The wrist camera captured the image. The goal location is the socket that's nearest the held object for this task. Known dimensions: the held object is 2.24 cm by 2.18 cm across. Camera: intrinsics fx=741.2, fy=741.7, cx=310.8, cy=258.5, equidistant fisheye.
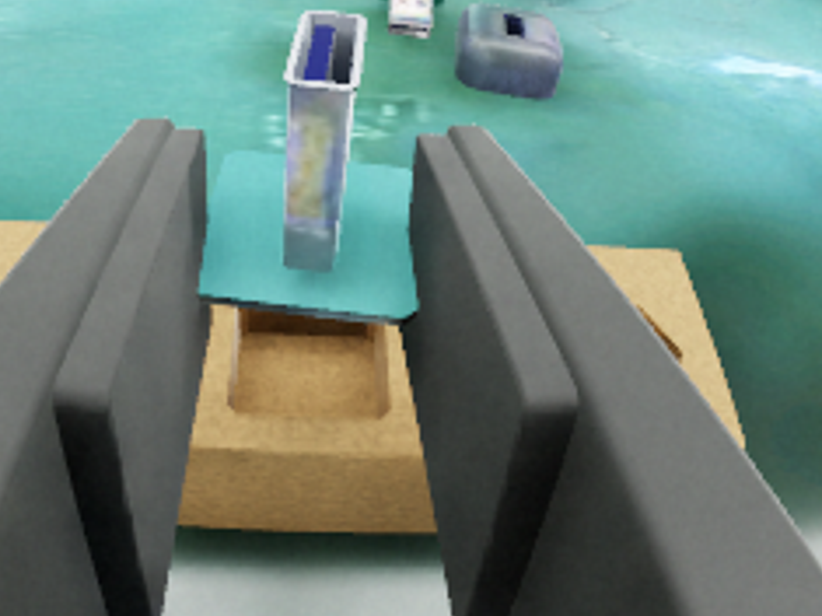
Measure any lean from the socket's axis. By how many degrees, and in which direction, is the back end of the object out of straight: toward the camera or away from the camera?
4°, away from the camera
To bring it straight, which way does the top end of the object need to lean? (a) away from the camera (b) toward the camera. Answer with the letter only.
b
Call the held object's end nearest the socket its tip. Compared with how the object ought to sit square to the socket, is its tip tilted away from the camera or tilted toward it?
Toward it
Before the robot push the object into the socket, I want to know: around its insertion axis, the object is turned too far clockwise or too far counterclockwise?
Too far clockwise
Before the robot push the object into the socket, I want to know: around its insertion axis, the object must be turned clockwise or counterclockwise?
Counterclockwise
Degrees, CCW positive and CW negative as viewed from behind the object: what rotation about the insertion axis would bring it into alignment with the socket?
6°
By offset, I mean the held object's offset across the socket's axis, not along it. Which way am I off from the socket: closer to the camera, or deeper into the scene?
Closer to the camera.
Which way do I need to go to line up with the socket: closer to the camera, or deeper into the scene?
Deeper into the scene.
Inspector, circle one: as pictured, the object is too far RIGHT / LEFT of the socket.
Left
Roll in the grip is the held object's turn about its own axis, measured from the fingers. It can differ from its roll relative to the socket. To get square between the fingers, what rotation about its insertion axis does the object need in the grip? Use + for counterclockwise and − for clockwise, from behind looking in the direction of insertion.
6°
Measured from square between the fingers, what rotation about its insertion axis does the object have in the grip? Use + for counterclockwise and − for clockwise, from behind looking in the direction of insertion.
-6°
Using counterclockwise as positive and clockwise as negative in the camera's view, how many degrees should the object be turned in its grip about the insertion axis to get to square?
+6°
